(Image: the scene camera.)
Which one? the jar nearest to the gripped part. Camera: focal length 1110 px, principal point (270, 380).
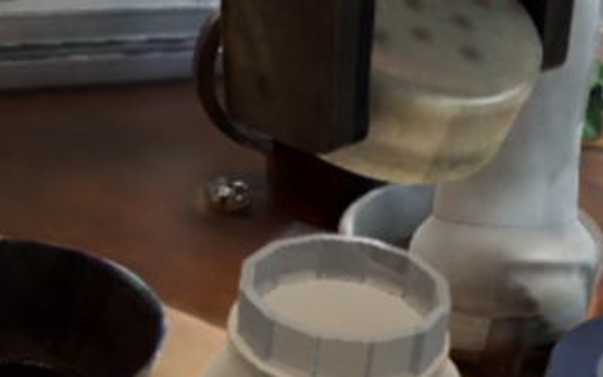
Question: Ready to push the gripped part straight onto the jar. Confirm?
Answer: No. Swing the gripped part's upper end 13 degrees left and 14 degrees away from the camera, pivoting on its lower end. Move the gripped part 1.7 mm toward the camera. Then guide it straight on.

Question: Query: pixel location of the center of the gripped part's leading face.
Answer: (373, 94)

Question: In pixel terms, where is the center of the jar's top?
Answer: (345, 283)

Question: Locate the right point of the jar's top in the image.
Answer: (453, 296)

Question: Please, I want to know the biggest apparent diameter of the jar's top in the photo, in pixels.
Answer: 213

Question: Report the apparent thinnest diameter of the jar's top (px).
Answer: 104

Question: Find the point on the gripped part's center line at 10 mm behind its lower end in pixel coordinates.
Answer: (396, 38)

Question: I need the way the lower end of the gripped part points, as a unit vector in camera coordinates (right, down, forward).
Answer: [-0.26, 0.61, 0.74]

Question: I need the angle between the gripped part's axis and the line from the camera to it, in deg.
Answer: 57

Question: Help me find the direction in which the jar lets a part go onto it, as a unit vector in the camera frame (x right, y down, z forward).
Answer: [-0.07, 0.82, 0.57]

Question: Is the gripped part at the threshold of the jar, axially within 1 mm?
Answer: no

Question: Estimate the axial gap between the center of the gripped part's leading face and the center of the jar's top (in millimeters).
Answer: 31.6

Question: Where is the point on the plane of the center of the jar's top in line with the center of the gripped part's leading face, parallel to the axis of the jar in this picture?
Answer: (349, 278)

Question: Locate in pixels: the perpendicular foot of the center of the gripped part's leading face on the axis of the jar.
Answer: (369, 98)
